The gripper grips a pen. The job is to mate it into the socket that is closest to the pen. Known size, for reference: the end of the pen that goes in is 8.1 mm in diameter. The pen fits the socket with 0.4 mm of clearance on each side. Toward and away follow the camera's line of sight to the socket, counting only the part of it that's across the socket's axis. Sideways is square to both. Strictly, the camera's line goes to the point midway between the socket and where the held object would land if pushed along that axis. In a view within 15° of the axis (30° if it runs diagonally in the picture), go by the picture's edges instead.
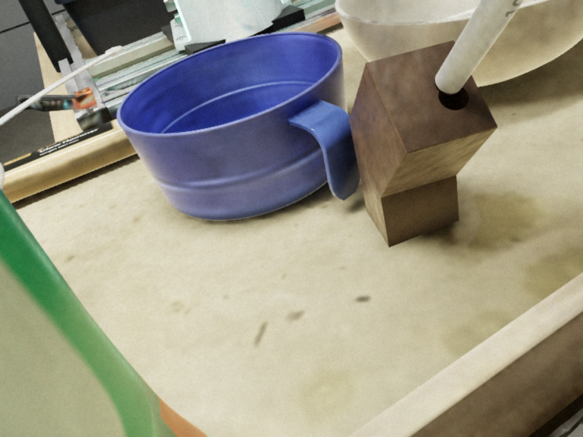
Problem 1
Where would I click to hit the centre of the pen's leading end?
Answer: [447, 84]

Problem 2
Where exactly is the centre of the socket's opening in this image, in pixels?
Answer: [453, 96]

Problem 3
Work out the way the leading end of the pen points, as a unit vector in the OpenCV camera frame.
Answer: [-0.06, 0.29, 0.95]

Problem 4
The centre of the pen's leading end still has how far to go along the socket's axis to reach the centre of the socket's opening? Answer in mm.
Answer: 2 mm

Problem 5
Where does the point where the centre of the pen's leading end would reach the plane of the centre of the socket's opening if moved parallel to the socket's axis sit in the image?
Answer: [444, 88]

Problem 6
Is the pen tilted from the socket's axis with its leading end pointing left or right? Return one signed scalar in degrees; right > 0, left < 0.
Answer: -2

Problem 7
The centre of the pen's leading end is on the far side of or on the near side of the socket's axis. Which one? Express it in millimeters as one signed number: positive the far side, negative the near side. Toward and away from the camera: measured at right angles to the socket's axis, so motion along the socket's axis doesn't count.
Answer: 1

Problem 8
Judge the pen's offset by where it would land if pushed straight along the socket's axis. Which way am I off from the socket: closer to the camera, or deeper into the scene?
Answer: Deeper into the scene.
